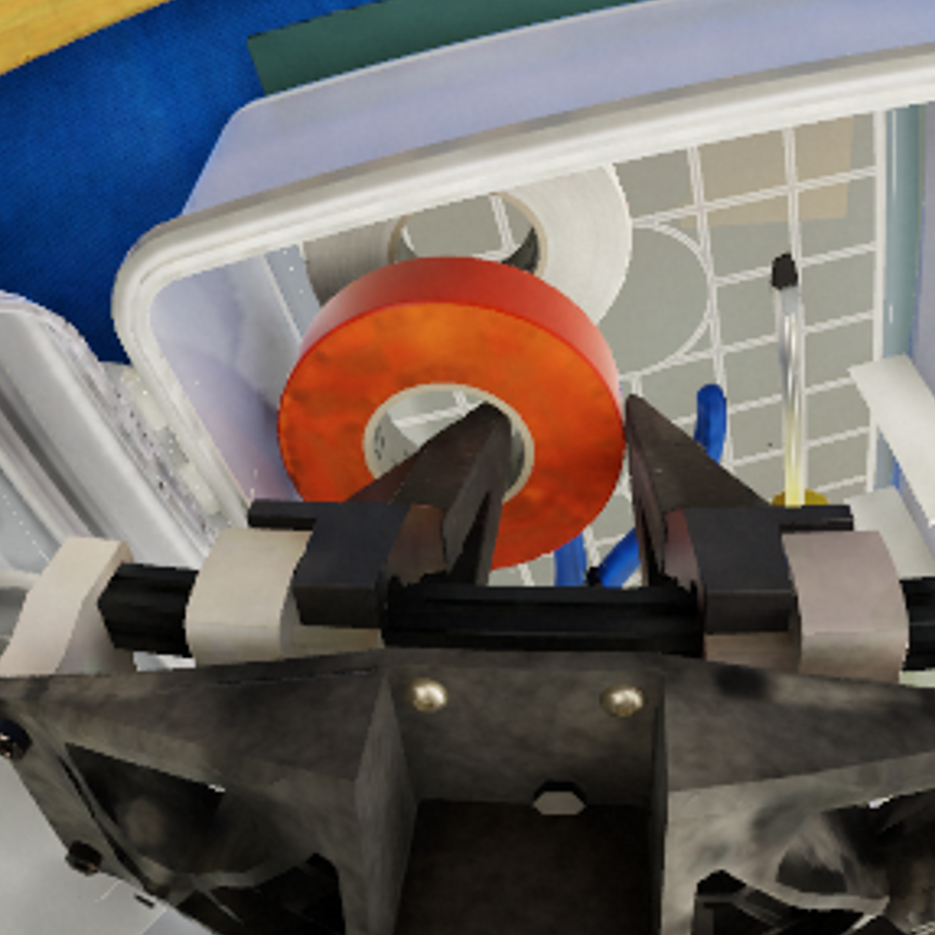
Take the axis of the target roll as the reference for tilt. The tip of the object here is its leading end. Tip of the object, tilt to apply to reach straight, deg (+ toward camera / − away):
5.3°

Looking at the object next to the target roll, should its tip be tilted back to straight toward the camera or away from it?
Its tip should be tilted back toward the camera.

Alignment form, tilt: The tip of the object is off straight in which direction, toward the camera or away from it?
The tip is off straight by 5.3° away from the camera.

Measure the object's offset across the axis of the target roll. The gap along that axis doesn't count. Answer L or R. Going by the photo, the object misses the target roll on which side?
L

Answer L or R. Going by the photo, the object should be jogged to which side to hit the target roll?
R

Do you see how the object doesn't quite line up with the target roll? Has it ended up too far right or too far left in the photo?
It's ended up too far left.

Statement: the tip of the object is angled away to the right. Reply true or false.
true

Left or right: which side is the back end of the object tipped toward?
Left

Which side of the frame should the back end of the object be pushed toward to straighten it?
Right

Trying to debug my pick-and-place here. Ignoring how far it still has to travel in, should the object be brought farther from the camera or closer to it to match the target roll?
Closer

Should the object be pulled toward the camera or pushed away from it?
pulled

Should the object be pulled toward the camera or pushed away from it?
pulled
